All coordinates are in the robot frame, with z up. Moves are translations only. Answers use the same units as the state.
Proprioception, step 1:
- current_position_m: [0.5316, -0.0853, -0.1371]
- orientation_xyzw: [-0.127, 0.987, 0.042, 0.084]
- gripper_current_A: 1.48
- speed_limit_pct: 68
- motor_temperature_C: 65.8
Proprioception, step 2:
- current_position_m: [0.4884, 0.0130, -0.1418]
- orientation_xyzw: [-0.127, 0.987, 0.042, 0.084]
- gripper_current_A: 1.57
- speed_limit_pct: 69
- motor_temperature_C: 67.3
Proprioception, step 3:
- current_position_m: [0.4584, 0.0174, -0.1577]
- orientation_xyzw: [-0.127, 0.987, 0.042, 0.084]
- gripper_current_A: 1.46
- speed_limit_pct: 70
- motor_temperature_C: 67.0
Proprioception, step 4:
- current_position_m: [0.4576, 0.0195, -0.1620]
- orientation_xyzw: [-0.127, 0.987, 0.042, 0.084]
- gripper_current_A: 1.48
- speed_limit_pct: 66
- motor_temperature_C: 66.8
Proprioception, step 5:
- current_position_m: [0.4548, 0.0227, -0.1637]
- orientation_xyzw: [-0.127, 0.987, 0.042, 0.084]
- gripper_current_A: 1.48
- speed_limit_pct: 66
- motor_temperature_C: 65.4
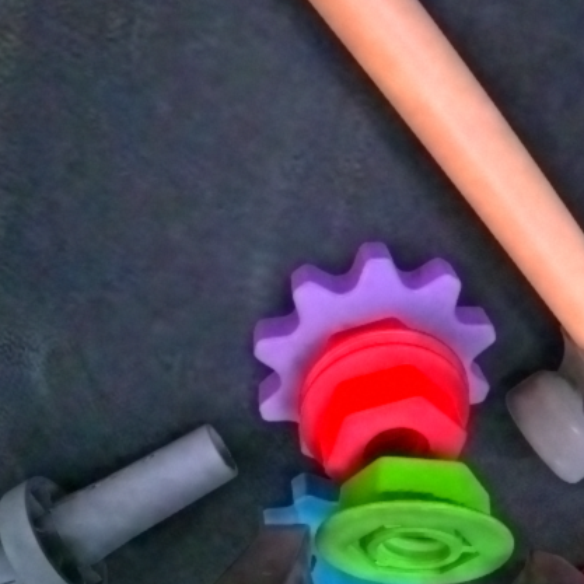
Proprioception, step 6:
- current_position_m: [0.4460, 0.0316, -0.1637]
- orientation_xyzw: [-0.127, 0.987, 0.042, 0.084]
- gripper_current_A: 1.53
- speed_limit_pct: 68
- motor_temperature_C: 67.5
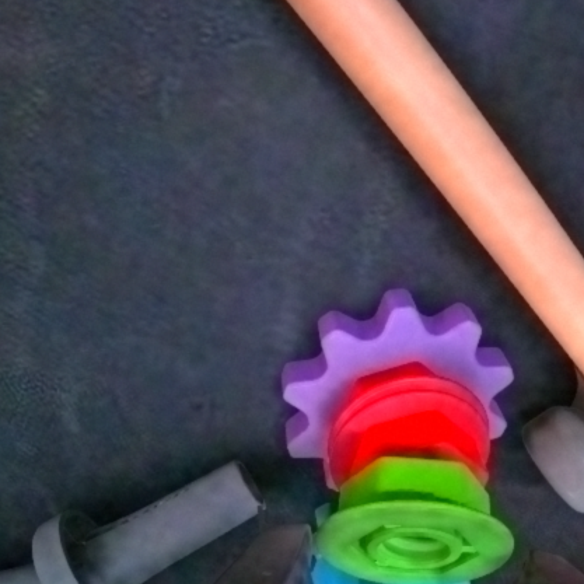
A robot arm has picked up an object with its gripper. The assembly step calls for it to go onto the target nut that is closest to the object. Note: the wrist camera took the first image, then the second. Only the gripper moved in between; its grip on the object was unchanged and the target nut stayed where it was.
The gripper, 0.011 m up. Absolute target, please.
[0.4460, 0.0316, -0.1527]
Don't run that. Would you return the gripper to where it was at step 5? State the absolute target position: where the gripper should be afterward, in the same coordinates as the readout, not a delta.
[0.4548, 0.0227, -0.1637]
